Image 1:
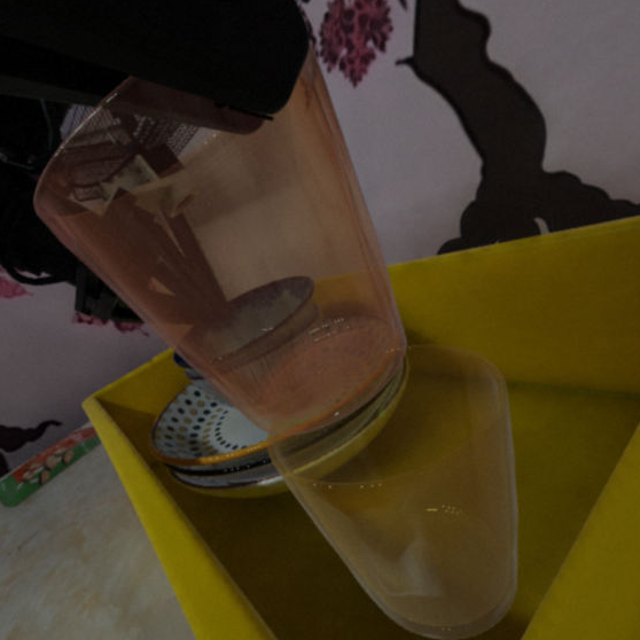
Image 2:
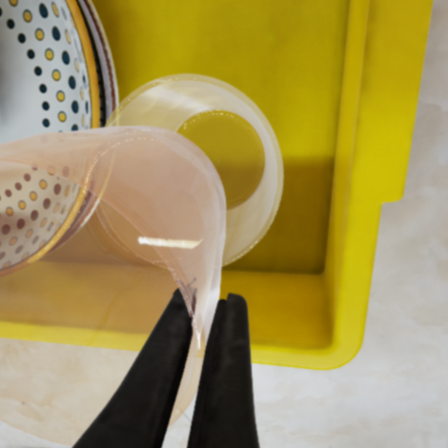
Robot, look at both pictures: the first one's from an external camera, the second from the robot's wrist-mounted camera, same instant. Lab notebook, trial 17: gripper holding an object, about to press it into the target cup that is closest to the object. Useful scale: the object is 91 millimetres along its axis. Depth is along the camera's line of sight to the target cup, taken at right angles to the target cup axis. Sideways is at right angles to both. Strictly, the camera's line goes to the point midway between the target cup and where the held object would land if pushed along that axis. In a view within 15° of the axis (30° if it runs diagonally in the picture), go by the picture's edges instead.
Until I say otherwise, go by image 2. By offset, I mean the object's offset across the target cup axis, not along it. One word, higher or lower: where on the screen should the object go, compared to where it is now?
higher
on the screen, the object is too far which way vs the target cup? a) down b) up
a
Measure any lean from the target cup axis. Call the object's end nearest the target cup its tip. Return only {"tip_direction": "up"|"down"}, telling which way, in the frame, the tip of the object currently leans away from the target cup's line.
{"tip_direction": "up"}
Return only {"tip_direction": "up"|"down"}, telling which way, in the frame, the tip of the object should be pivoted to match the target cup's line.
{"tip_direction": "down"}
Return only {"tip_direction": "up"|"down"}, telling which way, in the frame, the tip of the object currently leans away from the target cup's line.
{"tip_direction": "up"}
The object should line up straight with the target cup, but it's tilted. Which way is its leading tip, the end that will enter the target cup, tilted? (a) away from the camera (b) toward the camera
b
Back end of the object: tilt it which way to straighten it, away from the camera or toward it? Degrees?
Toward the camera, 6.1°
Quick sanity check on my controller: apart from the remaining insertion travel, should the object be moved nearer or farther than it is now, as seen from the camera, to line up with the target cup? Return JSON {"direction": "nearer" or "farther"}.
{"direction": "nearer"}
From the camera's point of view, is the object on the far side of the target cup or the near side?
The far side
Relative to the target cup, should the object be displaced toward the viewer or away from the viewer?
Toward the viewer
